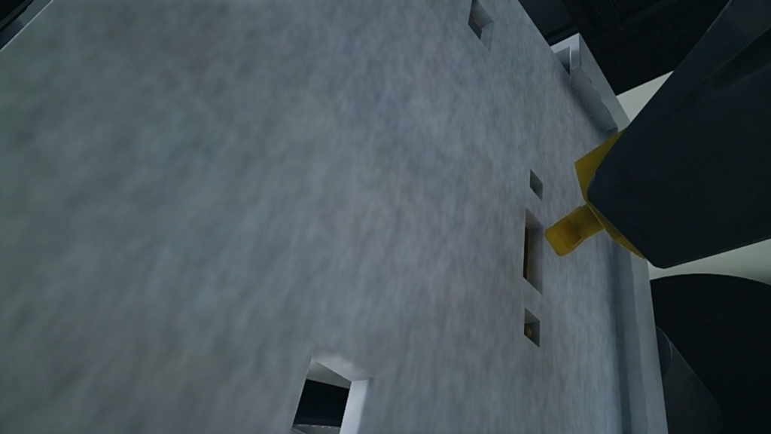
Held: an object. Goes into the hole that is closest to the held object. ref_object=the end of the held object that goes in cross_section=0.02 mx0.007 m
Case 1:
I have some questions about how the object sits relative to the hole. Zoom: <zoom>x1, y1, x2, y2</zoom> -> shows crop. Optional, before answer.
<zoom>460, 180, 630, 350</zoom>
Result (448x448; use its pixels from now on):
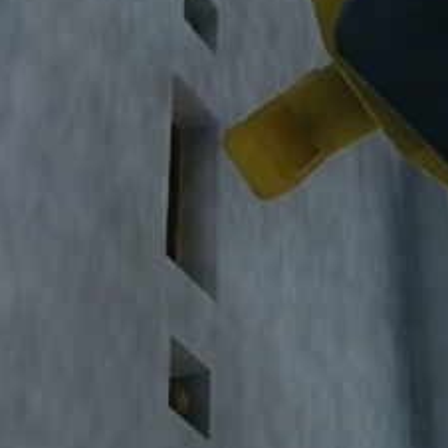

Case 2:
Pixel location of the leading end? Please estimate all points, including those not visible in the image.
(274, 142)

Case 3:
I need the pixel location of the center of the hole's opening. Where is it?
(195, 183)

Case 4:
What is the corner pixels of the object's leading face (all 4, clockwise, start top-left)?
(210, 140), (288, 84), (331, 145), (258, 209)

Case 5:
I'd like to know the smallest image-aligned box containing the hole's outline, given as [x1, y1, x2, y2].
[169, 76, 219, 296]

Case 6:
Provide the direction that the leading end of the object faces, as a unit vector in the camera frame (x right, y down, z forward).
[-0.60, 0.49, 0.63]

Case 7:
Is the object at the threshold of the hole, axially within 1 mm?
No

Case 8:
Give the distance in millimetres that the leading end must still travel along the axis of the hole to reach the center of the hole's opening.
12.7 mm

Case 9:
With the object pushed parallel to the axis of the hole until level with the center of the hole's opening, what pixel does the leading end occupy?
(150, 179)

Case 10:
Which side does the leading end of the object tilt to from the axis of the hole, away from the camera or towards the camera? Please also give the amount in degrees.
5 degrees away

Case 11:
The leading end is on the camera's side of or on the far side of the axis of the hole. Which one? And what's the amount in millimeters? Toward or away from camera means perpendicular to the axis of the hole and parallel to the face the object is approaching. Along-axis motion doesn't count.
9.5 mm to the camera's side

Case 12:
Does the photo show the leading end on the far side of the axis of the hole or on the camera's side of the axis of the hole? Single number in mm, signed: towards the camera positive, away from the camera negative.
9.5

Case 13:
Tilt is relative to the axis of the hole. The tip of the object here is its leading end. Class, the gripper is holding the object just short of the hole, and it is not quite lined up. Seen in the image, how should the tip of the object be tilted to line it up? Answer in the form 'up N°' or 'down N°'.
up 13°

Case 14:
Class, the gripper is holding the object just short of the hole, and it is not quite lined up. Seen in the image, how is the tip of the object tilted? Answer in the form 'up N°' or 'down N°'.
down 13°

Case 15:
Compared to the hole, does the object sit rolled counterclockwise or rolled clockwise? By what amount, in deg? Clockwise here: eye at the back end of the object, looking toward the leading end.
41 degrees clockwise
